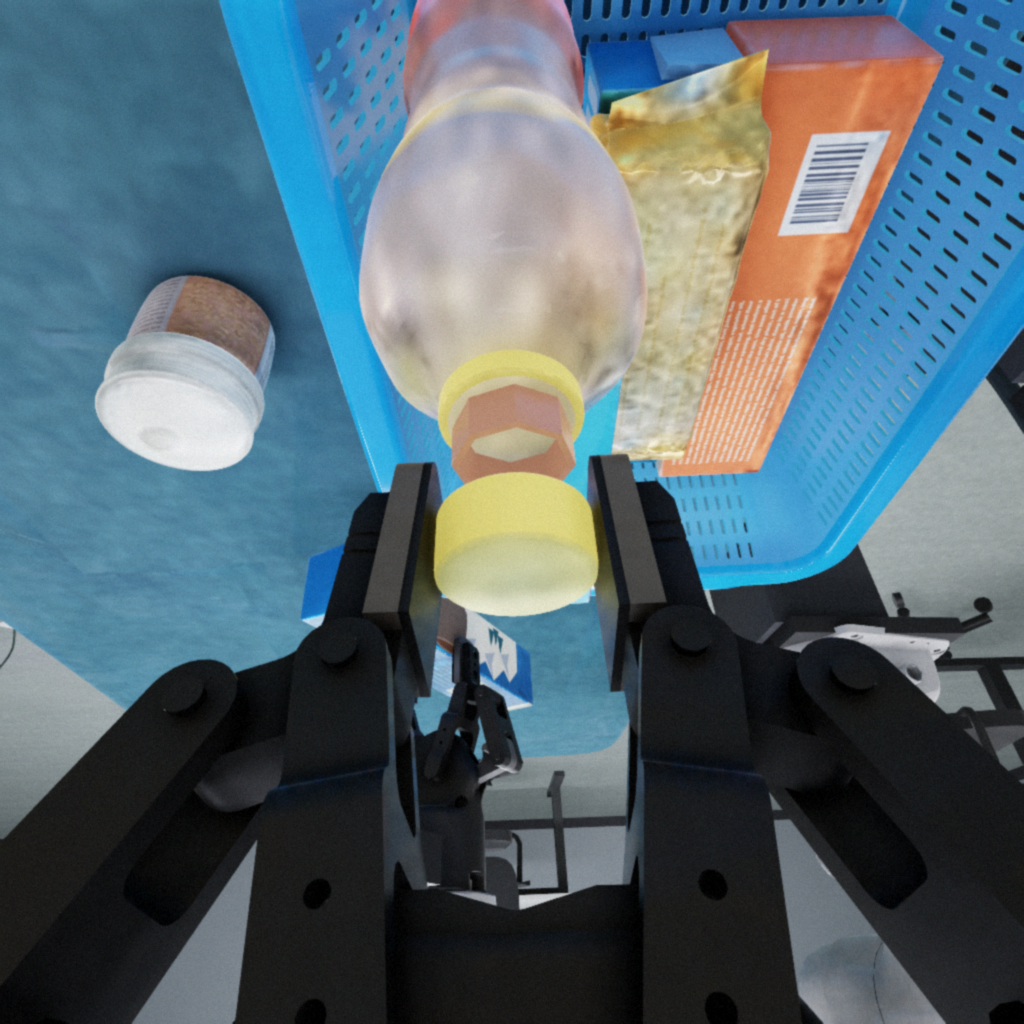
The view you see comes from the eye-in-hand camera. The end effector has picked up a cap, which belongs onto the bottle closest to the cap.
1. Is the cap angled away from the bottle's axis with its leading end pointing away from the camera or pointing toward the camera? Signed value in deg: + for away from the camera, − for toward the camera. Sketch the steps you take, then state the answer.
If it were straight, the cap would be seen about 55° from end-on
It's seen about 55° from end-on
Its rear end leans 55 - 55 = 0°
Answer: 0
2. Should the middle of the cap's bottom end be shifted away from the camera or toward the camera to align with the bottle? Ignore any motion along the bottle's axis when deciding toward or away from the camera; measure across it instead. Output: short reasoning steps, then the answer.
Leading end at (514, 518), bottle at (513, 465)
Gap along the axis ≈ 10.0 mm
Pushed straight on, it lands at (512, 477)
Its miss has a component of 11.6 px away from the camera
Scale that way ≈ 3.23 px/mm
Offset = 11.6 / 3.23 = 3.6 mm
Answer: Toward
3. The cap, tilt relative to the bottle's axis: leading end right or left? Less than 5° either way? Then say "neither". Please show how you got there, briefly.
Leading end at (514, 518)
10 mm back along its center line: (516, 563)
If it were straight, that would be at (516, 563)
The difference has a component of 0.2 px left
At about 5.55 px/mm, that's 0.2 / 5.55 = 0.0 mm
Its rear end leans asin(0.0 / 10) = 0° that way
Answer: neither
